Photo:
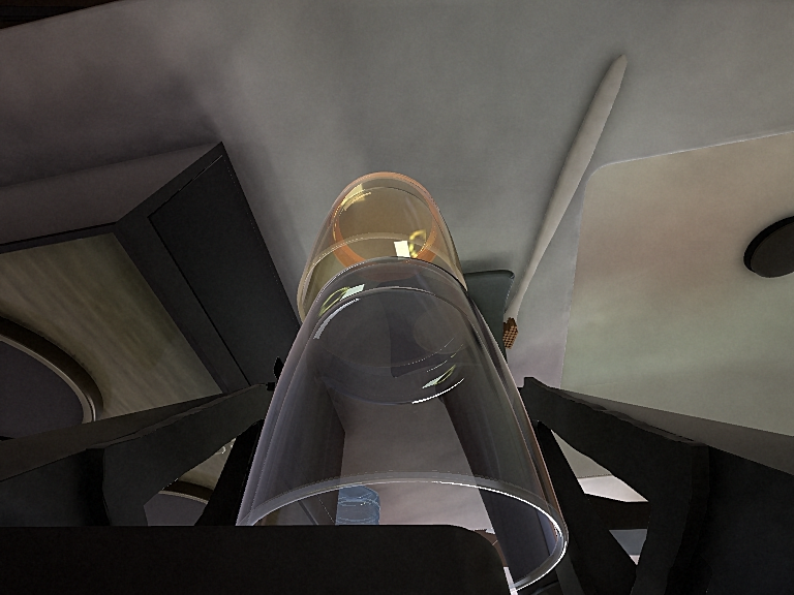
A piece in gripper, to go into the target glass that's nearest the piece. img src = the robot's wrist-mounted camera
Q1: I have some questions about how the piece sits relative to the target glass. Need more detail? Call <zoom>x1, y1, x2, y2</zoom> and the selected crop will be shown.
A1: <zoom>170, 160, 600, 590</zoom>
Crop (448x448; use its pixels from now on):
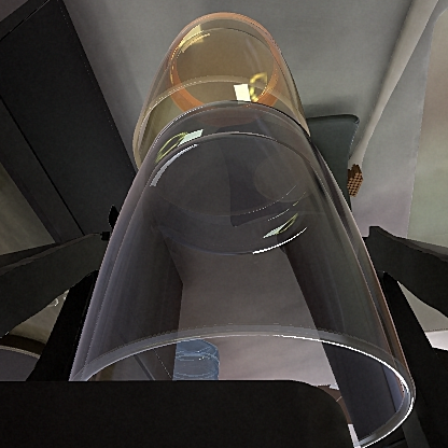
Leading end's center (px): (233, 171)
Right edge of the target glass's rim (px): (306, 157)
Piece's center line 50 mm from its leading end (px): (236, 294)
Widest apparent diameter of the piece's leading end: 169 px
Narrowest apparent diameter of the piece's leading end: 130 px
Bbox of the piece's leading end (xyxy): [148, 98, 317, 228]
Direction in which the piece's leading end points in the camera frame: [-0.03, -0.59, 0.81]
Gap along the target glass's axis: 14.6 mm
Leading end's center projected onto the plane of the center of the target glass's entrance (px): (232, 147)
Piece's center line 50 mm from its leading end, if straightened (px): (233, 296)
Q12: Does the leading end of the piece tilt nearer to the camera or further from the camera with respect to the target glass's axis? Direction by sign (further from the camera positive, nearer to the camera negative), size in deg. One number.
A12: 1
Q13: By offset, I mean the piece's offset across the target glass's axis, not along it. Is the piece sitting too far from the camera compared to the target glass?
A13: No
